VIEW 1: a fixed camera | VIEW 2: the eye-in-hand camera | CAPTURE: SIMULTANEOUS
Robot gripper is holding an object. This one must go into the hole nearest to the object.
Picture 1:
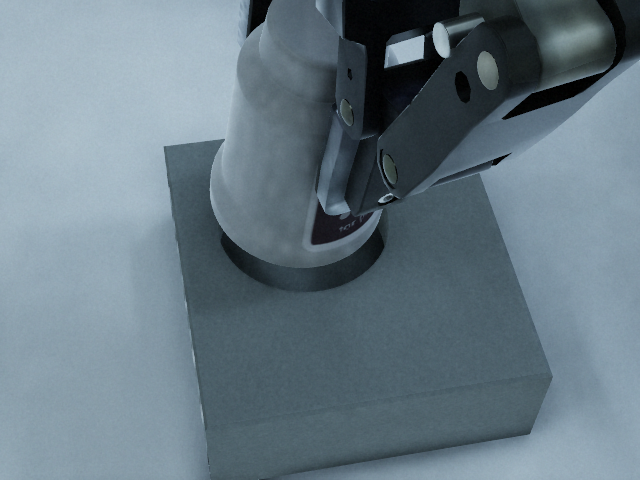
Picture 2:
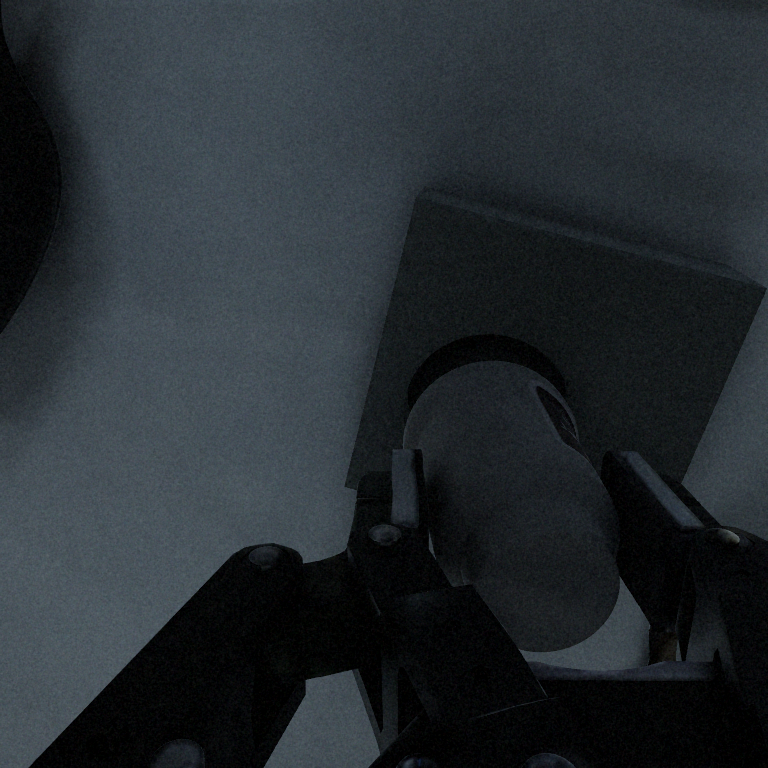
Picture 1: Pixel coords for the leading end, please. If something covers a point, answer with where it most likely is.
(296,195)
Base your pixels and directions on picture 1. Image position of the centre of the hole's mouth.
(303,221)
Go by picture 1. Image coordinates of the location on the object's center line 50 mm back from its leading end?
(318,76)
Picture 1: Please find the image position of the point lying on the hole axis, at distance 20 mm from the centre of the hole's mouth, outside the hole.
(304,175)
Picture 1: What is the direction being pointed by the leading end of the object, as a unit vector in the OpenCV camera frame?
[-0.12, 0.51, 0.85]
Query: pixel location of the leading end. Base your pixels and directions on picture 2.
(487,441)
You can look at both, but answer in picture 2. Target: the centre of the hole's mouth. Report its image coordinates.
(486,414)
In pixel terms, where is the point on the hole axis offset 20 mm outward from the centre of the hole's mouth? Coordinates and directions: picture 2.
(486,443)
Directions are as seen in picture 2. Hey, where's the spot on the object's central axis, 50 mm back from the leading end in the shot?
(521,534)
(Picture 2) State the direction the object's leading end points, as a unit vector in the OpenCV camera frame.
[0.00, -0.30, 0.95]
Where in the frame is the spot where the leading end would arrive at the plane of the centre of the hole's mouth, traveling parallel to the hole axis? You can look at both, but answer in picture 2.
(487,422)
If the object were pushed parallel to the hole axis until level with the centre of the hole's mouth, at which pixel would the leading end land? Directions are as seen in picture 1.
(295,225)
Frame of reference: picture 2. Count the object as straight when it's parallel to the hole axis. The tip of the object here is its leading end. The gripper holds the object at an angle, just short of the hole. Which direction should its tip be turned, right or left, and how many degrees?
Right, 7 degrees
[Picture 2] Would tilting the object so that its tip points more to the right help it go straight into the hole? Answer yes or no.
yes
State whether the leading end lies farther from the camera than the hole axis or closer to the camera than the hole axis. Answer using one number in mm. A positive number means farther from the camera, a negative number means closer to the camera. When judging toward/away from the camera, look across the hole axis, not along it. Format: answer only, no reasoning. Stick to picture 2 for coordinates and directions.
2.5
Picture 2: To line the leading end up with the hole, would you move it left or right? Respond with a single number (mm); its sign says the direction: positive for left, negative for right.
0.2
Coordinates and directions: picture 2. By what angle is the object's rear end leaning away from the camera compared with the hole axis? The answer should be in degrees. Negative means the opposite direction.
-2
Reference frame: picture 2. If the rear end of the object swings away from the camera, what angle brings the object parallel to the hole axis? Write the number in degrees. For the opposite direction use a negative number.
2
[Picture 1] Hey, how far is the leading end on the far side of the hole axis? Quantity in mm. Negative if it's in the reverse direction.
-1.4
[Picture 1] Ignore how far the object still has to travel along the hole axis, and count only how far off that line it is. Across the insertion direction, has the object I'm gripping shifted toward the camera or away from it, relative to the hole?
It has shifted toward the camera.
